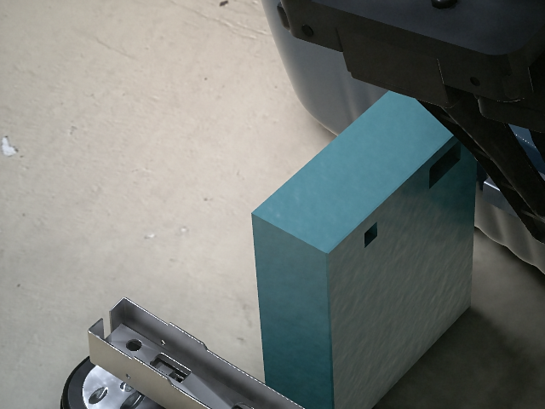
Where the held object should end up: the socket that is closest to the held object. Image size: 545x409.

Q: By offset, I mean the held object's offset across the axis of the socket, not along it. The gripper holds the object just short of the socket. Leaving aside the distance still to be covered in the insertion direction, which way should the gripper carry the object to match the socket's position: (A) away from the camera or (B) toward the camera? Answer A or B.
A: B

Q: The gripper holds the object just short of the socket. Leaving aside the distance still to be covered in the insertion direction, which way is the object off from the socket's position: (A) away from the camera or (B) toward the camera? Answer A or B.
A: A

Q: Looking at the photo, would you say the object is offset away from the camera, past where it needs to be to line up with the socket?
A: Yes

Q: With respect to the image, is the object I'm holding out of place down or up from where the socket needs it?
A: up

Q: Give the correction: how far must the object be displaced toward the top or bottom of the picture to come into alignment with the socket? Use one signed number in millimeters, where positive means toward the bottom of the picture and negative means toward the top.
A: +2.6 mm

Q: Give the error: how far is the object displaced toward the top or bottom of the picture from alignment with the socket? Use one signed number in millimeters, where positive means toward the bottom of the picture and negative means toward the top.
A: -2.6 mm
